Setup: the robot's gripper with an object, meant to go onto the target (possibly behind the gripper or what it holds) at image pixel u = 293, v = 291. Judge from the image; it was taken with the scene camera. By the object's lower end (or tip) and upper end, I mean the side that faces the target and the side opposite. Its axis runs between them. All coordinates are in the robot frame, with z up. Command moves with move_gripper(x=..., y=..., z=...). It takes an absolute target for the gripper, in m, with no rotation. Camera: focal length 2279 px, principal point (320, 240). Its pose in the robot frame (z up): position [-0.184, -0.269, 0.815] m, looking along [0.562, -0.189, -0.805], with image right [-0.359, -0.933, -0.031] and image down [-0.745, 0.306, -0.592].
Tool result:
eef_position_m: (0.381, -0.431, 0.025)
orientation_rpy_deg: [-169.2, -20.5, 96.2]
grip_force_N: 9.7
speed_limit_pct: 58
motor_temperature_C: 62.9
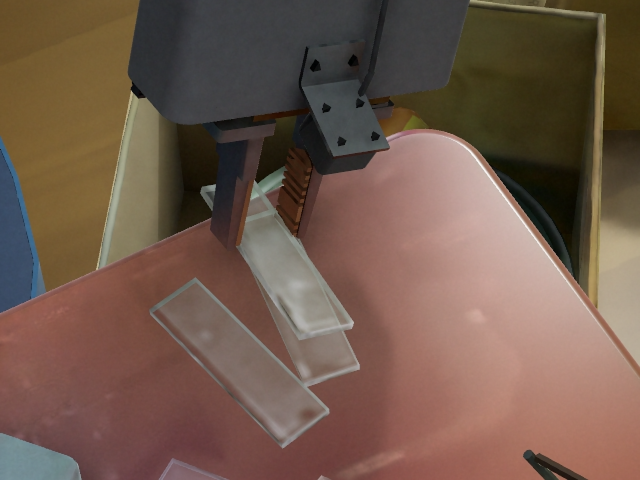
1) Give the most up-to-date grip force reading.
9.7 N

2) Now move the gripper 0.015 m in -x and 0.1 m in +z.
move_gripper(x=0.366, y=-0.431, z=0.125)
